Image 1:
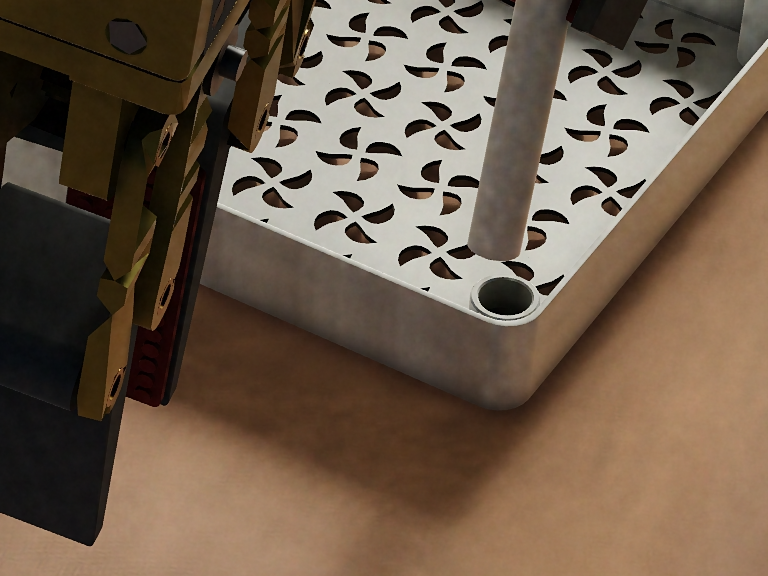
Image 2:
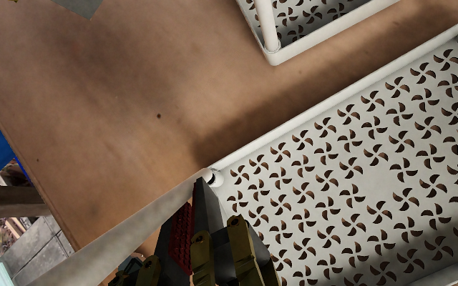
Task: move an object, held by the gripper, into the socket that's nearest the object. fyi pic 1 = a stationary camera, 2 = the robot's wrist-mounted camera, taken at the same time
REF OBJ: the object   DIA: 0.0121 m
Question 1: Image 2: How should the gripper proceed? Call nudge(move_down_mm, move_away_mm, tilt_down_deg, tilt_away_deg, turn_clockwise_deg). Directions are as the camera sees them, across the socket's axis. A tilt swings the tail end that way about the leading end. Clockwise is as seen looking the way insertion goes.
nudge(3.0, 2.0, -12, 9, 0)

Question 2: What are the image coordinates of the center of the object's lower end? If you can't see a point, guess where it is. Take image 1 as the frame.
(493, 248)

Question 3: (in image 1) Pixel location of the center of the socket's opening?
(505, 296)

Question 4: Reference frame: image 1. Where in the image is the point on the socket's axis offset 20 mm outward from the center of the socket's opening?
(511, 229)

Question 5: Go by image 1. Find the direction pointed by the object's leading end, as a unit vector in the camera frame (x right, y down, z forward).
[-0.16, 0.87, 0.47]

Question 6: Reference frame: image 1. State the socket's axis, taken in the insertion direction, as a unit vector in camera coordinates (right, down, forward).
[-0.04, 0.75, 0.66]

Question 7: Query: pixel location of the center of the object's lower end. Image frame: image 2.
(205, 174)

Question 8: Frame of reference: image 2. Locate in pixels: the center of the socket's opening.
(208, 178)

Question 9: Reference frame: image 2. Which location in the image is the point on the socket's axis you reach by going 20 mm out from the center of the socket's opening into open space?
(200, 177)

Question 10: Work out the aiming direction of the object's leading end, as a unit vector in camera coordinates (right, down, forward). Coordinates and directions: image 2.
[0.13, -0.06, 0.99]

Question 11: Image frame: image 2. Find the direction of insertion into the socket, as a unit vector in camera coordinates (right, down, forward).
[0.27, 0.16, 0.95]

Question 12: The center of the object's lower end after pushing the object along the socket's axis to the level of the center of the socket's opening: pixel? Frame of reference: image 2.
(210, 175)

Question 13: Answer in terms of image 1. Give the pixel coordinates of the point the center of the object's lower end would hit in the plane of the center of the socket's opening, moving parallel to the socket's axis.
(489, 294)

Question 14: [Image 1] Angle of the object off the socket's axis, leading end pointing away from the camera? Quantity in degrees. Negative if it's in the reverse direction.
-14

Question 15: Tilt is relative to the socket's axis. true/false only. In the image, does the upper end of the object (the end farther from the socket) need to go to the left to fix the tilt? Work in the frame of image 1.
true

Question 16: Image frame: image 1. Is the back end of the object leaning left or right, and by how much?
Right, 6°
